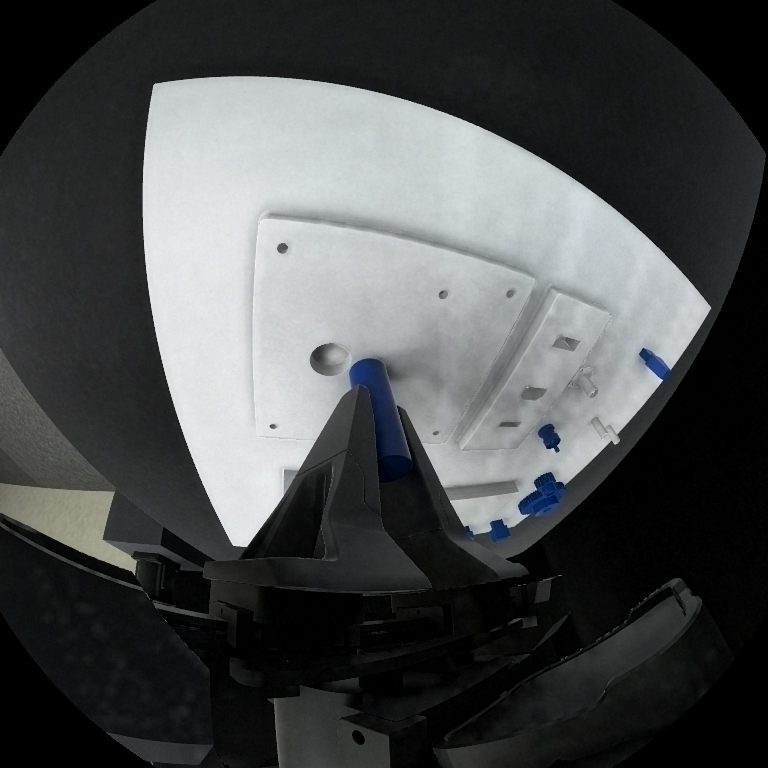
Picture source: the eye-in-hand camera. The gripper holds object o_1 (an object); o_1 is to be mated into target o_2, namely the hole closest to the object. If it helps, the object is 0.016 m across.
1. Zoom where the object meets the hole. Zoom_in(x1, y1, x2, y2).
zoom_in(240, 300, 440, 500)
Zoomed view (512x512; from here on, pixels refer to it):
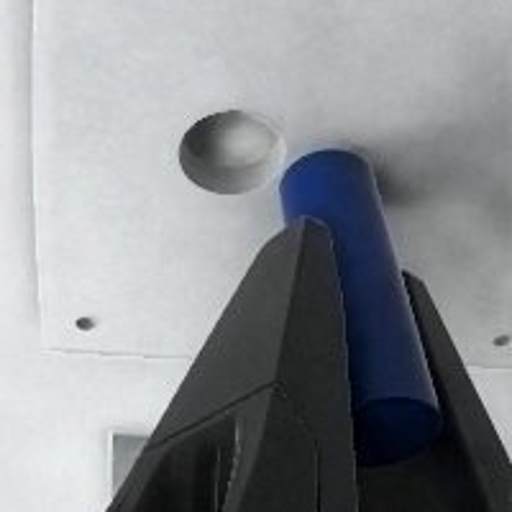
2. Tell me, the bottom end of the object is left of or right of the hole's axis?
Right
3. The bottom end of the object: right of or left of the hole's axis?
Right
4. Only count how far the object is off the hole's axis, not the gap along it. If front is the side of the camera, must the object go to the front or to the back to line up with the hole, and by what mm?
To the front, 7 mm.
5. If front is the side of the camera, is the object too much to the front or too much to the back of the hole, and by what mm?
Too much to the back, 7 mm.
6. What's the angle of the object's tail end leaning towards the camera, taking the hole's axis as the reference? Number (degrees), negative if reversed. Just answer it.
+1
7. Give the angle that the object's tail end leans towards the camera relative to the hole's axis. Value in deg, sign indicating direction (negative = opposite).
+1
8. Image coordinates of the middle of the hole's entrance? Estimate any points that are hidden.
(232, 155)
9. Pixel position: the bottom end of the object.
(326, 186)
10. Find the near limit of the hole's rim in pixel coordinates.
(224, 112)
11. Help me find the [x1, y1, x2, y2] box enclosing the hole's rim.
[179, 111, 284, 195]
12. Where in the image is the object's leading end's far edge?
(329, 221)
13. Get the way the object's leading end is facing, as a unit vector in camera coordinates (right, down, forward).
[-0.17, -0.66, 0.73]
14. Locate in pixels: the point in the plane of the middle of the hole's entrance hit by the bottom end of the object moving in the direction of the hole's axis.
(324, 176)
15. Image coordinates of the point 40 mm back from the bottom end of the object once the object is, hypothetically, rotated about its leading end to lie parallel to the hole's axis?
(365, 383)
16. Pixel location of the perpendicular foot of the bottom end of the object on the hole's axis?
(232, 165)
